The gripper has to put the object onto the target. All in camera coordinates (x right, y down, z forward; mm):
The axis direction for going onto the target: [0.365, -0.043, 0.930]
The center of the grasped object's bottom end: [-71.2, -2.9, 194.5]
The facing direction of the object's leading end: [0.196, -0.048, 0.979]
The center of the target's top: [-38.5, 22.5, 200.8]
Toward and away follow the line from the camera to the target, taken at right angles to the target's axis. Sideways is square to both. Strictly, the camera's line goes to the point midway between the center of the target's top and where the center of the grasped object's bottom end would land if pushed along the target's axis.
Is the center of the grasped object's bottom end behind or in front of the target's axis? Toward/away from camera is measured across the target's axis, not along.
behind
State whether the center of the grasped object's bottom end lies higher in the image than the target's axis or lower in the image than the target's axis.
higher
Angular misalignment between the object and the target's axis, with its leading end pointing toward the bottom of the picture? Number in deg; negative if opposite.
-1.7
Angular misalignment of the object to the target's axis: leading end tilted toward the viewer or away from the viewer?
away
